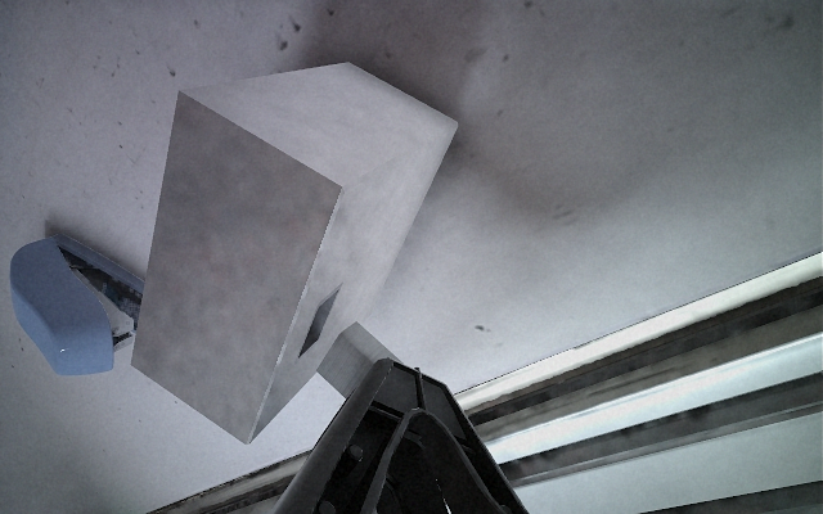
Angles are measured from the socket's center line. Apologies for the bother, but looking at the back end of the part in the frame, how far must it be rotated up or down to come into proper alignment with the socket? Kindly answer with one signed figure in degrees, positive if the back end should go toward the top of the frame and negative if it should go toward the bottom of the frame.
+10°
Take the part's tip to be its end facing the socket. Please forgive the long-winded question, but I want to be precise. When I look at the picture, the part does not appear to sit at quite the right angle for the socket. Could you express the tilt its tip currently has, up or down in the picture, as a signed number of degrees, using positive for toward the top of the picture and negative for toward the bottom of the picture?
+10°
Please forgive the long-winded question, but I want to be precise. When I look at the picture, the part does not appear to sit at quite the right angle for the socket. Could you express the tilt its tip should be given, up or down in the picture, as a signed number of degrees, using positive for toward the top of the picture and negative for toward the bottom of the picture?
-10°
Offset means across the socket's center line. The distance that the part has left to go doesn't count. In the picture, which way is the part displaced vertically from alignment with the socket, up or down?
Down
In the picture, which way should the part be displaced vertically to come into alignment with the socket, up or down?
Up
